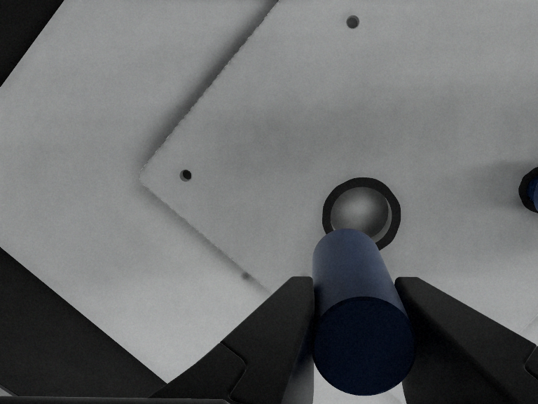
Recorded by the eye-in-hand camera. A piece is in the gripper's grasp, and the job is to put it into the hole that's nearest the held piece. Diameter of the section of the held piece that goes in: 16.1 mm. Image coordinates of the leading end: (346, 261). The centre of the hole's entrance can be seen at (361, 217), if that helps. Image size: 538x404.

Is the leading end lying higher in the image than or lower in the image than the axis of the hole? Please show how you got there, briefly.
Leading end at (346, 261), hole at (361, 217)
Gap along the axis ≈ 27.2 mm
Pushed straight in, it lands at (339, 234)
Its miss has a component of 17.8 px toward the bottom of the picture
Scale that way ≈ 3.5 px/mm
Offset = 17.8 / 3.5 = 5.1 mm
=> Lower
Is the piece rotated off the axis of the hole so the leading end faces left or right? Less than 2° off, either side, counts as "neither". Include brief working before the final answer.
Leading end at (346, 261)
30 mm back along its center line: (354, 303)
If it were straight, that would be at (356, 305)
The difference has a component of 2.1 px left
At about 5.45 px/mm, that's 2.1 / 5.45 = 0.4 mm
Its rear end leans asin(0.4 / 30) = 1° that way, so its leading end points right
=> neither
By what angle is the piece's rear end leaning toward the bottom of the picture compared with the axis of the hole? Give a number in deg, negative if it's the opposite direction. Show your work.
Leading end at (346, 261)
30 mm back along its center line: (354, 303)
If it were straight, that would be at (356, 305)
The difference has a component of 2.3 px toward the top of the picture
At about 5.17 px/mm, that's 2.3 / 5.17 = 0.4 mm
Its rear end leans asin(0.4 / 30) = 1° that way, so its leading end points toward the bottom of the picture
=> -1
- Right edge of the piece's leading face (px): (380, 262)
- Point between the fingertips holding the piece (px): (345, 303)
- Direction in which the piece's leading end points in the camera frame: [0.08, -0.16, 0.98]
